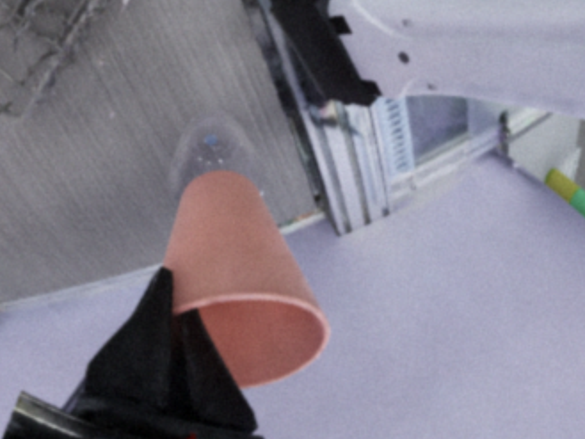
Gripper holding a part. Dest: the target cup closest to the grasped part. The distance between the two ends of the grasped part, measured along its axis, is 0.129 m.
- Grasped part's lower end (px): (220, 203)

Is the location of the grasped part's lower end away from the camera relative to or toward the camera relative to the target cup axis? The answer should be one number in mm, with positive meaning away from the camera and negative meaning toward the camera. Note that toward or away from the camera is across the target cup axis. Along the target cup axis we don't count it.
-5.2
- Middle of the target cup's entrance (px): (217, 183)

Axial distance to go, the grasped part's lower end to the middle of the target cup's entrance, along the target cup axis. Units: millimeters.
Unclear from this far: probably 13 to 43 mm. A closer look would help.
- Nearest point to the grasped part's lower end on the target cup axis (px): (219, 209)
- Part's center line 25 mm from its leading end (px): (223, 223)
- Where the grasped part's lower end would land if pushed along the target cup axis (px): (218, 178)

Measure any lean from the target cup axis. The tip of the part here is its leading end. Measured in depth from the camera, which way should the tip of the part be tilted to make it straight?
Toward the camera

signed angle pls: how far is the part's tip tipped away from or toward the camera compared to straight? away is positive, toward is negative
+3°
